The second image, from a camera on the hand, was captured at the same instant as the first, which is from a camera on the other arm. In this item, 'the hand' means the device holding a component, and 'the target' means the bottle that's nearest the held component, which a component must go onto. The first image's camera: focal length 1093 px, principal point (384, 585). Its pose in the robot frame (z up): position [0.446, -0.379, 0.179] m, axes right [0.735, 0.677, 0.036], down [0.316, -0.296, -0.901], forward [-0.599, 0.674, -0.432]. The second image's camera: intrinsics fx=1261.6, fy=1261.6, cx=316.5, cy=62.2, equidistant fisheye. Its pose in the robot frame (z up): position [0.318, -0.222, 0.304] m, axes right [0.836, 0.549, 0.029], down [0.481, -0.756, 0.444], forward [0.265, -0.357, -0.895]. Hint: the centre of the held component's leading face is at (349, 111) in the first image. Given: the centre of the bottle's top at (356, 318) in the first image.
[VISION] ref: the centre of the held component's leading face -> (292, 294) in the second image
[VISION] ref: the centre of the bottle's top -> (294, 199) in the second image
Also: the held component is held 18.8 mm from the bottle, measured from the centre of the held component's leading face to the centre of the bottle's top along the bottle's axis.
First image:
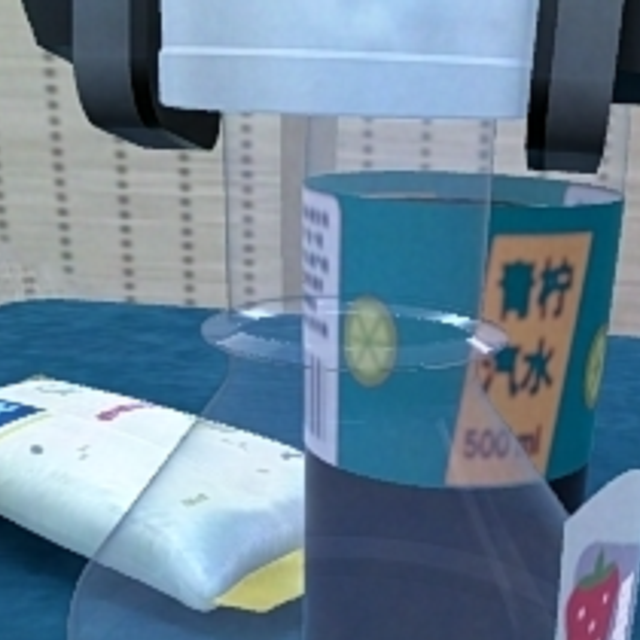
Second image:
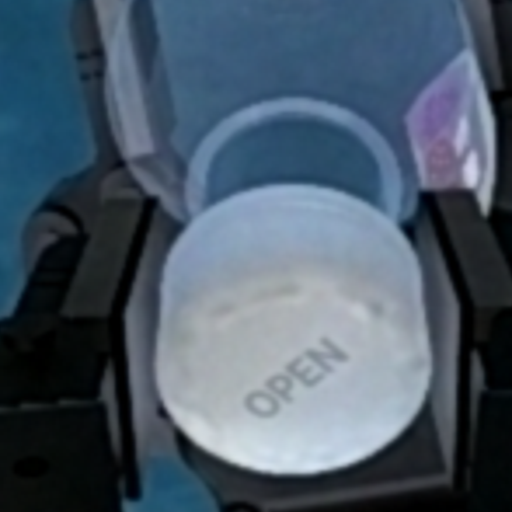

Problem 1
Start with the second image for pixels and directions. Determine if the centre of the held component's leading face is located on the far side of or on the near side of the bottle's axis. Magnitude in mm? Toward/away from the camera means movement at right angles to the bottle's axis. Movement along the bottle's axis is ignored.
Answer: 2 mm to the far side
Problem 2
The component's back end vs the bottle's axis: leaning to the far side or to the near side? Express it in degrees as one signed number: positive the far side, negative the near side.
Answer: -1
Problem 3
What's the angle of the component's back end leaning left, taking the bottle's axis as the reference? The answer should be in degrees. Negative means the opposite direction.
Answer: 0
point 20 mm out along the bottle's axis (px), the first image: (362, 96)
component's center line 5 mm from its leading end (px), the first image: (351, 48)
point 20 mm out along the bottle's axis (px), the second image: (297, 284)
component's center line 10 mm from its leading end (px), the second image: (292, 343)
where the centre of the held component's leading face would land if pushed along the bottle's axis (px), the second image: (290, 213)
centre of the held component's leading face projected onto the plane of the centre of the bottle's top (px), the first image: (345, 322)
